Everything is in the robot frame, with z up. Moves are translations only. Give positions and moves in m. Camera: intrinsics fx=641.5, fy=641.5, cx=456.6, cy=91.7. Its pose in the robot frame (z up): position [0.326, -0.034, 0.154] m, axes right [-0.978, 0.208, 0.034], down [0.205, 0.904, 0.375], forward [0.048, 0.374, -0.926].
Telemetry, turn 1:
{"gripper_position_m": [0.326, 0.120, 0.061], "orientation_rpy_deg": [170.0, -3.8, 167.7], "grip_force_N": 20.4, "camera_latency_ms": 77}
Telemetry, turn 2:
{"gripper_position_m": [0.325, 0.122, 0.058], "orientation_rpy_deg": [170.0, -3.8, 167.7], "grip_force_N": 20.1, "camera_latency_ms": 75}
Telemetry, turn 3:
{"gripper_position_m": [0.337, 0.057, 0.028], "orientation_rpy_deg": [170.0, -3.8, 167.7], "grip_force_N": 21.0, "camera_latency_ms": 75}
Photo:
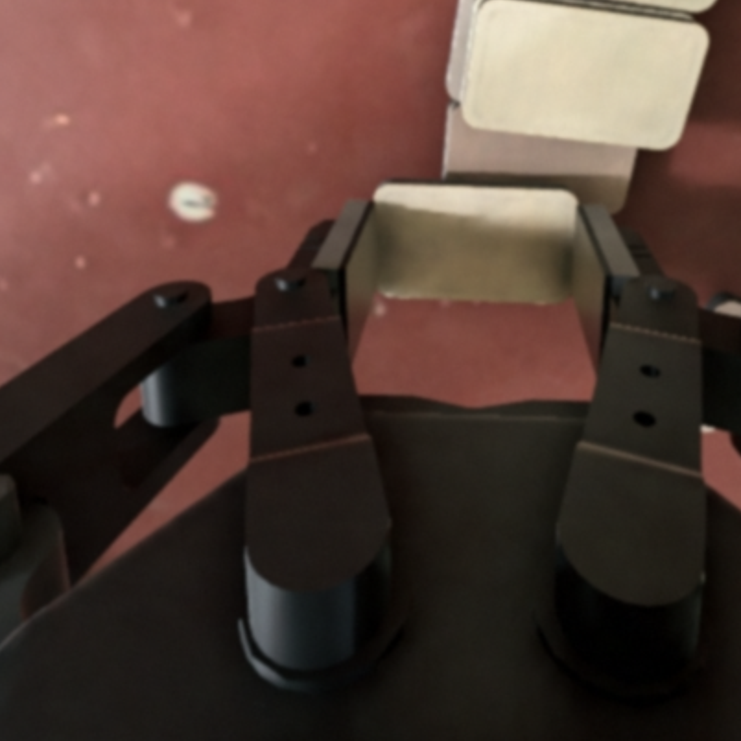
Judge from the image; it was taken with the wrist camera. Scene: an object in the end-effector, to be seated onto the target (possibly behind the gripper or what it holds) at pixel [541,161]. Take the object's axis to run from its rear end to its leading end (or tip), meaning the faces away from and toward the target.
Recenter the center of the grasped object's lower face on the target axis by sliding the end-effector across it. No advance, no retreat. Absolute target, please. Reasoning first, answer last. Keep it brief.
Now at [0.337, 0.057, 0.028]
Move by [-0.020, -0.010, 0.000]
x: 0.337 - 0.020 = 0.317
y: 0.057 - 0.010 = 0.047
z: 0.028 + 0.000 = 0.028
=> [0.317, 0.047, 0.028]

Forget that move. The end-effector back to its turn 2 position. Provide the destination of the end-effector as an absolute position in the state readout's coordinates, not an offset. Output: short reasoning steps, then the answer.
Now at [0.337, 0.057, 0.028]
Move by [-0.012, 0.065, 0.030]
x: 0.337 - 0.012 = 0.325
y: 0.057 + 0.065 = 0.122
z: 0.028 + 0.030 = 0.058
=> [0.325, 0.122, 0.058]
